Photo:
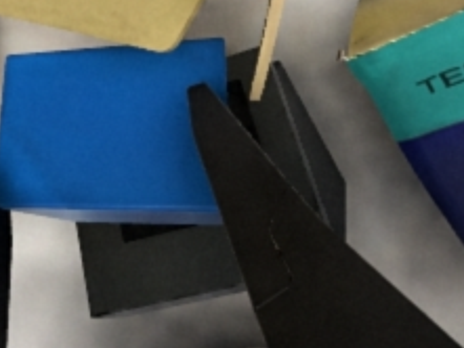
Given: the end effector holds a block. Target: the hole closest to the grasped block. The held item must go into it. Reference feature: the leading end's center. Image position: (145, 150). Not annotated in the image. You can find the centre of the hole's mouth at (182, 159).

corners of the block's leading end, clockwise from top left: (78, 87), (220, 79), (225, 225), (71, 221)
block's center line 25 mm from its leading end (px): (110, 127)
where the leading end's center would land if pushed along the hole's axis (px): (174, 169)
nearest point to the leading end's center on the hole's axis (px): (154, 139)
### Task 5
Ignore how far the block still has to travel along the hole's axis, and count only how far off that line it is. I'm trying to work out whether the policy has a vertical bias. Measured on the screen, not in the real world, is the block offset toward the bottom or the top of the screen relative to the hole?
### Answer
Bottom
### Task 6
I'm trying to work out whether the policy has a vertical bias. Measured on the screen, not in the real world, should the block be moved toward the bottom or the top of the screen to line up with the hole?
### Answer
Top
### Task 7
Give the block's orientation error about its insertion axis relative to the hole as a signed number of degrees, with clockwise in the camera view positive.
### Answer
14.1°
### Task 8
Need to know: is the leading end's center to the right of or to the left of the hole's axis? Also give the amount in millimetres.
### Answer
left, 2.4 mm
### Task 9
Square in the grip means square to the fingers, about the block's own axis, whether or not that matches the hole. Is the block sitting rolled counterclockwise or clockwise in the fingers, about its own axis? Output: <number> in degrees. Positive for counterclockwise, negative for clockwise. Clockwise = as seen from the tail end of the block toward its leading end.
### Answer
-15.2
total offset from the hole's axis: 3.3 mm
